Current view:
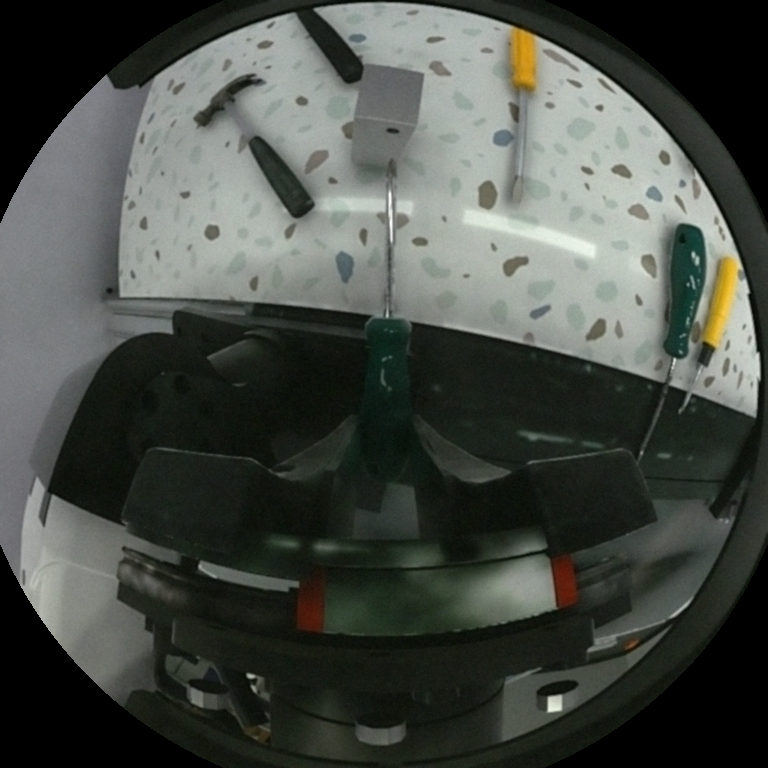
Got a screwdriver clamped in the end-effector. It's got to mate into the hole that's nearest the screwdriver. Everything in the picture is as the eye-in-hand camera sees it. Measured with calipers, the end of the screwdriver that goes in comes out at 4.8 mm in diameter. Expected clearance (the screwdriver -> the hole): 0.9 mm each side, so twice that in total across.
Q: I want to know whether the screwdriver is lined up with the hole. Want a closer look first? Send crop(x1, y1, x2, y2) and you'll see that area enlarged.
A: crop(340, 110, 470, 240)
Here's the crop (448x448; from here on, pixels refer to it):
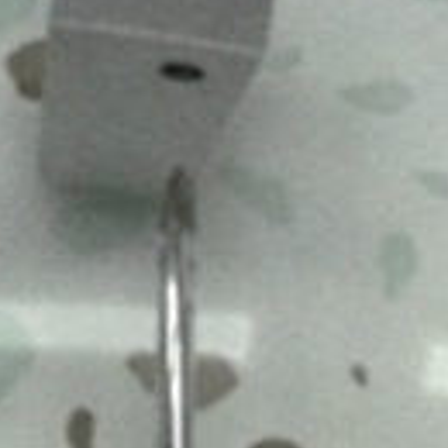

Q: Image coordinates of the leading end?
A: (179, 165)

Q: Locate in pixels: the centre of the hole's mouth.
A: (182, 72)

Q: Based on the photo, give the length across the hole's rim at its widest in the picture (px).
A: 49

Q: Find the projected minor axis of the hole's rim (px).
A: 20

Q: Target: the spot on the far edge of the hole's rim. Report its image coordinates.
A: (180, 81)

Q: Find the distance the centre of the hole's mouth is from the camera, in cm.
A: 14.9 cm

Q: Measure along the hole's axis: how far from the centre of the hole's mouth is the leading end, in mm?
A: 16.9 mm

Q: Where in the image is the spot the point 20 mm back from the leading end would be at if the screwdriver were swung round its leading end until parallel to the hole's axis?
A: (160, 303)

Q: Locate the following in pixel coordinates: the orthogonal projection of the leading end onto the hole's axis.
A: (166, 175)

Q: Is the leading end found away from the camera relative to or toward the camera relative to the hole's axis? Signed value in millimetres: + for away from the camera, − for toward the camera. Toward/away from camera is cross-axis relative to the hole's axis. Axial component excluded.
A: -4.0

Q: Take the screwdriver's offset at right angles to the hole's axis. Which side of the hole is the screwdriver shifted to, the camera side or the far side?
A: The camera side, 4.0 mm.

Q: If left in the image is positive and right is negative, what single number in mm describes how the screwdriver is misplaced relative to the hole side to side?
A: -1.4 mm

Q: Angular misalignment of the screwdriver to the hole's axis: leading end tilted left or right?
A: left

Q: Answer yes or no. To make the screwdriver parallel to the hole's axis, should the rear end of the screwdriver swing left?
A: yes
